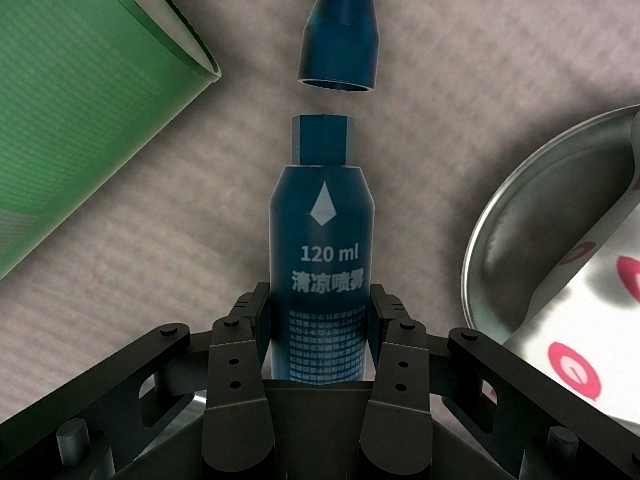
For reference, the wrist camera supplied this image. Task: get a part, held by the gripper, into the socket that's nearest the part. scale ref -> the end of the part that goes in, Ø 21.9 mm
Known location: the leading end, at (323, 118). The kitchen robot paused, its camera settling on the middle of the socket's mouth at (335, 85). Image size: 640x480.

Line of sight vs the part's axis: 84°
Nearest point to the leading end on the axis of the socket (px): (331, 119)

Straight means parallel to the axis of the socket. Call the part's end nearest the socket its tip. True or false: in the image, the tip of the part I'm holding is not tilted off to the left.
False

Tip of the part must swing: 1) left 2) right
2
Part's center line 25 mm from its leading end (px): (322, 184)

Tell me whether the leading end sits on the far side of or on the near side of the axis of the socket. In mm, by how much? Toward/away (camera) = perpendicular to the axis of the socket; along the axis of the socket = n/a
Can't tell exactly from this view: probably between 12.0 mm to the near side and 3.0 mm to the far side. I'd look again from closer, or from another side.
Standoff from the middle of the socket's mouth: 11.7 mm
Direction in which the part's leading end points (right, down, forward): [0.02, -0.97, -0.24]

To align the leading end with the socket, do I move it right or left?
Right

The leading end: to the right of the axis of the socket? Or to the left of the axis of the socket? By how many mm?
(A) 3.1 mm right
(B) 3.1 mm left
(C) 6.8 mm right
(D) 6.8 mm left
B
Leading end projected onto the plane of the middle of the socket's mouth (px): (327, 84)

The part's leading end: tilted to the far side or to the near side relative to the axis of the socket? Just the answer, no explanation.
Far side
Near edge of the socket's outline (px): (336, 82)
